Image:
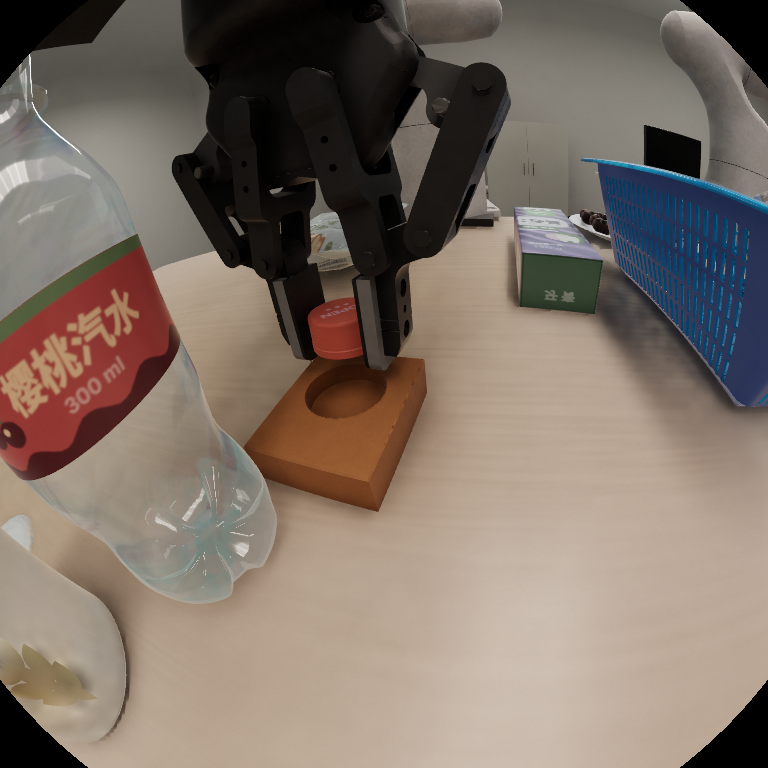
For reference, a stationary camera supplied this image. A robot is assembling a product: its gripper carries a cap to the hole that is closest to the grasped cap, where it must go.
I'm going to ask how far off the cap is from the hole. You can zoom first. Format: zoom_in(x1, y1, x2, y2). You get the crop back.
zoom_in(270, 300, 430, 460)
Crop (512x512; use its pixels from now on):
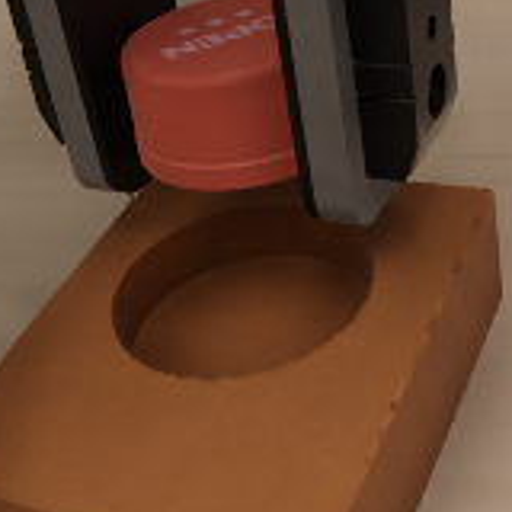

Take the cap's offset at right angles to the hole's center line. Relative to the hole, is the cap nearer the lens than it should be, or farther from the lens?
Farther

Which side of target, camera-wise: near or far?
Far.

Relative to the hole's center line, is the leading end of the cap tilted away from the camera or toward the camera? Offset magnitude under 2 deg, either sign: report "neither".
toward

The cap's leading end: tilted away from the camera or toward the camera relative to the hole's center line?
toward

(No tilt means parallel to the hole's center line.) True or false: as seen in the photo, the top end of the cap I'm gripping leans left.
False

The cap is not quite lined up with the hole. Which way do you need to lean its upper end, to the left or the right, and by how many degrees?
To the left, 3°
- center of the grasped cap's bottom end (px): (248, 133)
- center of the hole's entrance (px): (240, 284)
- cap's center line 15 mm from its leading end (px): (228, 28)
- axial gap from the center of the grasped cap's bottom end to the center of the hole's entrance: 14.5 mm
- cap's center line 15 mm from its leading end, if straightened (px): (224, 31)
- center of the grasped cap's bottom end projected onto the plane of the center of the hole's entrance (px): (269, 221)
